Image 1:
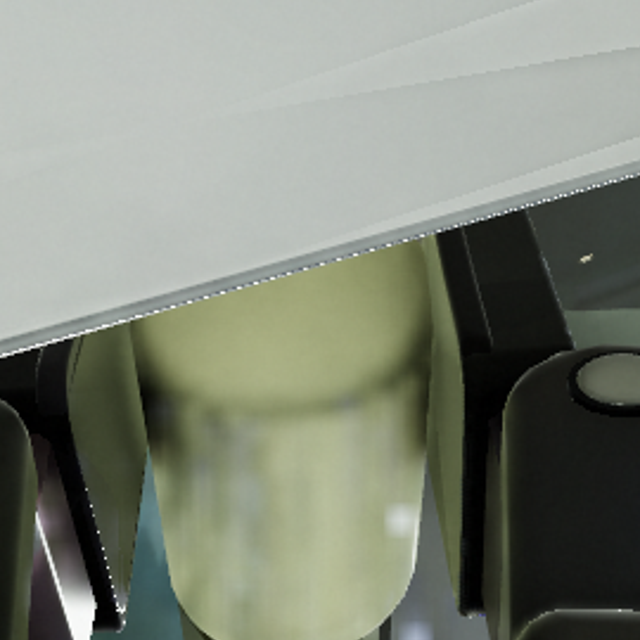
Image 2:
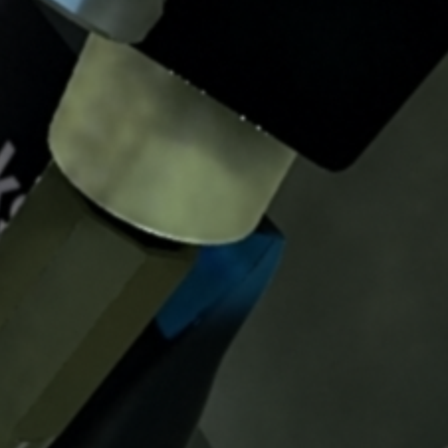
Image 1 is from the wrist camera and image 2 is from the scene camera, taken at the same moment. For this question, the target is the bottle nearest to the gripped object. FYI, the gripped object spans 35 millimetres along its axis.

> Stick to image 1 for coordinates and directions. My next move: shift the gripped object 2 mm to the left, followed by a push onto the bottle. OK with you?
Not yet. Tilt the gripped object's rear end 11.1° further from the camera, pivoting on its bottom. Then make that move, and push it straight on.
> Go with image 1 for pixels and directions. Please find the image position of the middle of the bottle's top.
[277, 591]
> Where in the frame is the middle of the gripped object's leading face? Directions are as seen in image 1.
[292, 560]
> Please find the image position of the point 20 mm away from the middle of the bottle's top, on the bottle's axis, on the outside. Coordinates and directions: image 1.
[264, 435]
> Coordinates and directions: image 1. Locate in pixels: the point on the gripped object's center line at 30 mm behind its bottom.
[275, 339]
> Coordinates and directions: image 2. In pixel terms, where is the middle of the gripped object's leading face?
[153, 182]
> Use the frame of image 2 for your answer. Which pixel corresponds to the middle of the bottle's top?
[130, 200]
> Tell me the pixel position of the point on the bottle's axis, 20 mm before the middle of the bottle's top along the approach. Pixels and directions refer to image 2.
[228, 68]
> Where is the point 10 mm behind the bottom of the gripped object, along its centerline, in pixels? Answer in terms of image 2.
[187, 109]
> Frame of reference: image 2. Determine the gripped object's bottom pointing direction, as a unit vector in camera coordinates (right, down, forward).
[-0.49, 0.75, 0.45]
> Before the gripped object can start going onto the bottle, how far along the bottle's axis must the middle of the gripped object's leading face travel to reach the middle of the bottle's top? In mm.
4 mm
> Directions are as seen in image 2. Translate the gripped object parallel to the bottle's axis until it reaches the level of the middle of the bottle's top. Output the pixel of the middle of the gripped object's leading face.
[133, 209]
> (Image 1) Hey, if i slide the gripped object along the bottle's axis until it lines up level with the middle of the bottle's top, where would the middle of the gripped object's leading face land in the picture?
[294, 589]
